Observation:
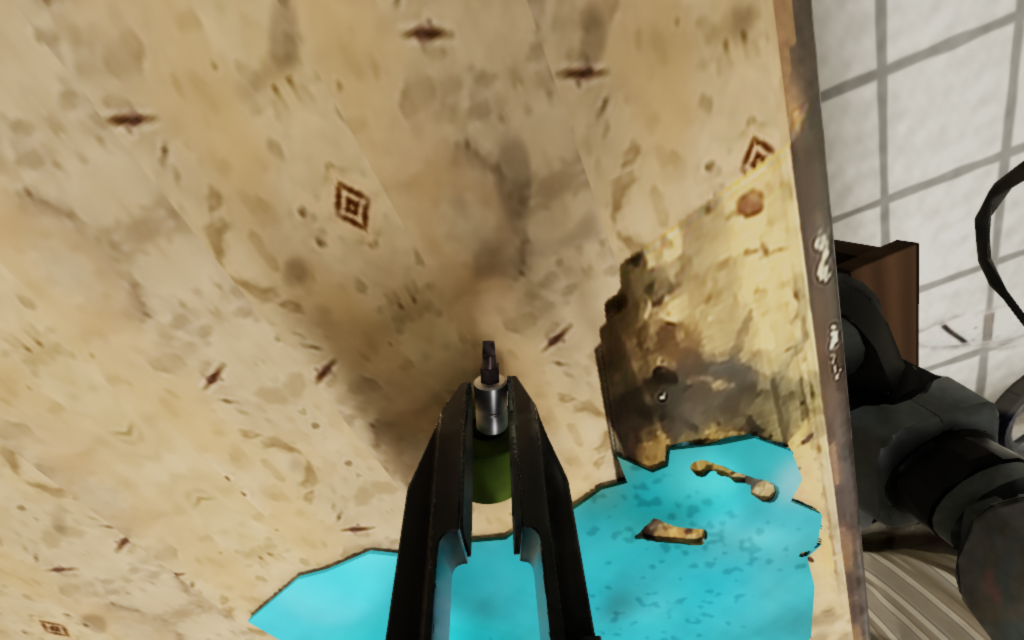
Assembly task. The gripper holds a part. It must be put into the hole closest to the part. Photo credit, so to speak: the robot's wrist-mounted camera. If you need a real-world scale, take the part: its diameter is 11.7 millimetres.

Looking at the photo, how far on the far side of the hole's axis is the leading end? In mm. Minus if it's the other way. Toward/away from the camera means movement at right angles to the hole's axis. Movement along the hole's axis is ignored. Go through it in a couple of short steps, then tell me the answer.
Leading end at [492, 425], hole at [487, 427]
Gap along the axis ≈ 2.9 mm
Pushed straight in, it lands at [492, 432]
Its miss has a component of 5.3 px closer to the camera
Scale that way ≈ 1.71 px/mm
Offset = 5.3 / 1.71 = 3.1 mm
Final answer: -3.1
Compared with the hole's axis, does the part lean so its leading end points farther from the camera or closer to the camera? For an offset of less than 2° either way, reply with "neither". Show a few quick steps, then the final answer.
Leading end at [492, 425]
30 mm back along its center line: [489, 354]
If it were straight, that would be at [488, 354]
The difference has a component of 0.6 px farther from the camera
At about 1.33 px/mm, that's 0.6 / 1.33 = 0.5 mm
Its tail end leans asin(0.5 / 30) = 1° that way, so its leading end points closer to the camera
Final answer: neither
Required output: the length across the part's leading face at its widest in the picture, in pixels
31
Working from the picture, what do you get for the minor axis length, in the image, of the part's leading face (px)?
20
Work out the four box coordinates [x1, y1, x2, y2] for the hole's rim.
[467, 414, 507, 440]
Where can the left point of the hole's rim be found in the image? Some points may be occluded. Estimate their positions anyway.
[467, 428]
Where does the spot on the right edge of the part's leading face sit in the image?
[507, 424]
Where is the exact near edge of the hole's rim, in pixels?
[488, 440]
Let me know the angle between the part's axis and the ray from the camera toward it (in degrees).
52
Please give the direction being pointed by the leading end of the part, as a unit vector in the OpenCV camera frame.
[0.02, 0.93, 0.35]
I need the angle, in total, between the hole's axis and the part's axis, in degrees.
1
